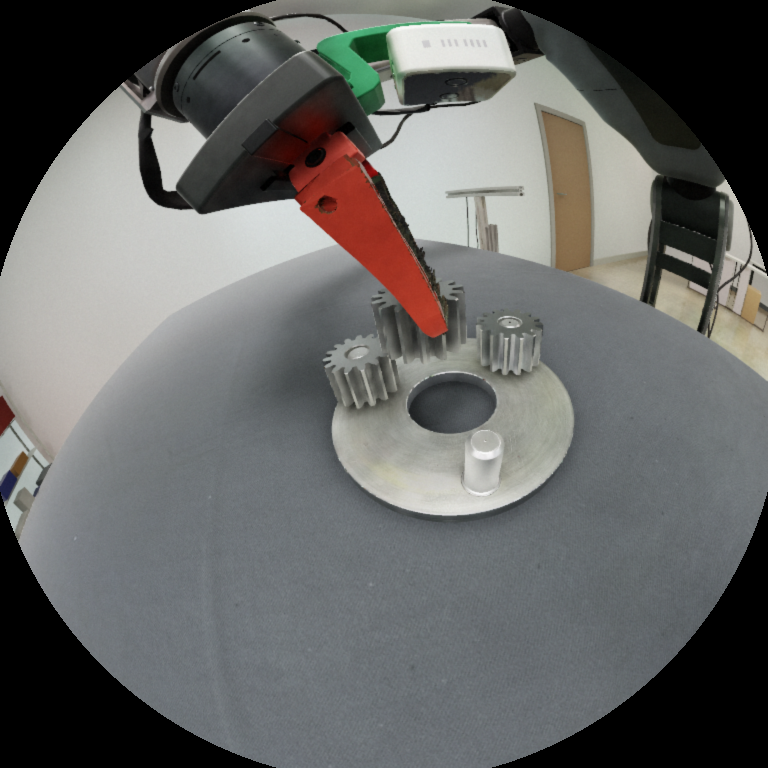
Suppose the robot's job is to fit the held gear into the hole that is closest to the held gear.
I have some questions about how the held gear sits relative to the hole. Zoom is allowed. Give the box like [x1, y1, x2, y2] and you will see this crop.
[300, 260, 550, 510]
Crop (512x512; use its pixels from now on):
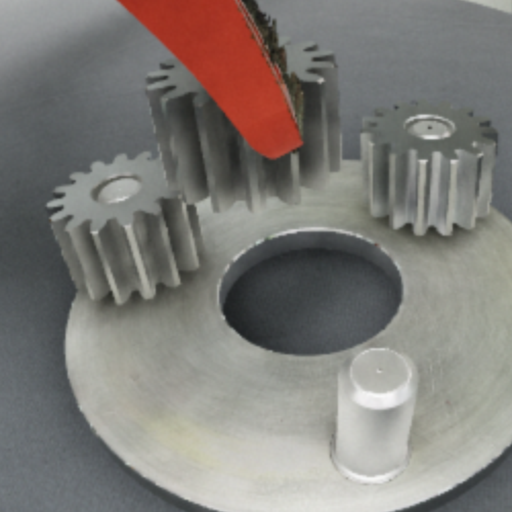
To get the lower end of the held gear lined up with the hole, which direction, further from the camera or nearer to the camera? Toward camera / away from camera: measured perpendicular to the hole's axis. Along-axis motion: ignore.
nearer
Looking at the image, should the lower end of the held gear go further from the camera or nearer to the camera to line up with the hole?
nearer
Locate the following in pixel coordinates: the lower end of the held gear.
[253, 164]
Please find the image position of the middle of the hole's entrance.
[310, 284]
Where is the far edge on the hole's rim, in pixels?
[302, 229]
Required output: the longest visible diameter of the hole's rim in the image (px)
185 px
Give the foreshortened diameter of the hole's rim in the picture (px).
124 px
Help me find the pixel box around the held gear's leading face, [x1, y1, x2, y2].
[166, 125, 341, 214]
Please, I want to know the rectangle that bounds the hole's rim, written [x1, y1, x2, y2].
[218, 229, 402, 354]
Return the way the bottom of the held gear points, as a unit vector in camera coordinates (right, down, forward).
[0.19, 0.78, 0.60]
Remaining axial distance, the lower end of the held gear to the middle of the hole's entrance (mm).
36.7 mm
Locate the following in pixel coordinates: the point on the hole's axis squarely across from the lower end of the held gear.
[301, 165]
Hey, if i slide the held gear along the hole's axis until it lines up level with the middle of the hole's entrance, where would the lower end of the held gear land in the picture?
[269, 280]
